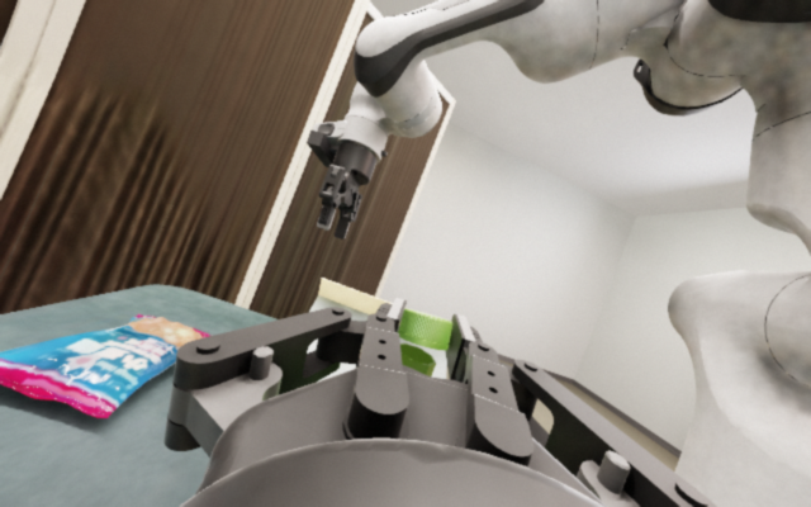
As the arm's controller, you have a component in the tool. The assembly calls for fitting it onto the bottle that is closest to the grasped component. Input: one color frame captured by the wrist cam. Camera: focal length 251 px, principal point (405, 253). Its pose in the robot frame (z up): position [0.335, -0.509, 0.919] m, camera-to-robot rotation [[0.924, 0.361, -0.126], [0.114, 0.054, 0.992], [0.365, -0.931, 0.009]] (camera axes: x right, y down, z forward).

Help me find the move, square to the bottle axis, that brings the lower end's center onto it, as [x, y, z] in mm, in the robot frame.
[-0.8, -1.7, 0.0]
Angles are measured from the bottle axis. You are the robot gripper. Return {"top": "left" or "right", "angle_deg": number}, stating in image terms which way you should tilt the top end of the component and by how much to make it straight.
{"top": "right", "angle_deg": 8}
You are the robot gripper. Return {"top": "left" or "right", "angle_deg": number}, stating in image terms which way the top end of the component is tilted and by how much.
{"top": "left", "angle_deg": 8}
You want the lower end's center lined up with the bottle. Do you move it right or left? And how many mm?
left, 0.7 mm
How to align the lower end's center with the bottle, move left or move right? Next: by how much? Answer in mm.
left, 0.7 mm
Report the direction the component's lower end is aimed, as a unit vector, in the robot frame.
[0.13, -0.15, -0.98]
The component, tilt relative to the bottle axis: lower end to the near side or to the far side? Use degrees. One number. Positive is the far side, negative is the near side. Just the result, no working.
-8
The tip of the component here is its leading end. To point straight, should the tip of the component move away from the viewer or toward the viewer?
away
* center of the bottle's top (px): (416, 353)
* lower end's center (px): (422, 341)
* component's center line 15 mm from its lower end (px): (428, 316)
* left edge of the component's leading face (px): (397, 334)
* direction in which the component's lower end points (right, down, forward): [-0.26, 0.95, -0.17]
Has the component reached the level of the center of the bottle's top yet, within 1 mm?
no
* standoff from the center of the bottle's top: 7.1 mm
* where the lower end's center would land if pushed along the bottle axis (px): (417, 353)
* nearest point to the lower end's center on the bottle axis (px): (420, 342)
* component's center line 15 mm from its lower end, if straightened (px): (431, 317)
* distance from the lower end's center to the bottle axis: 1.9 mm
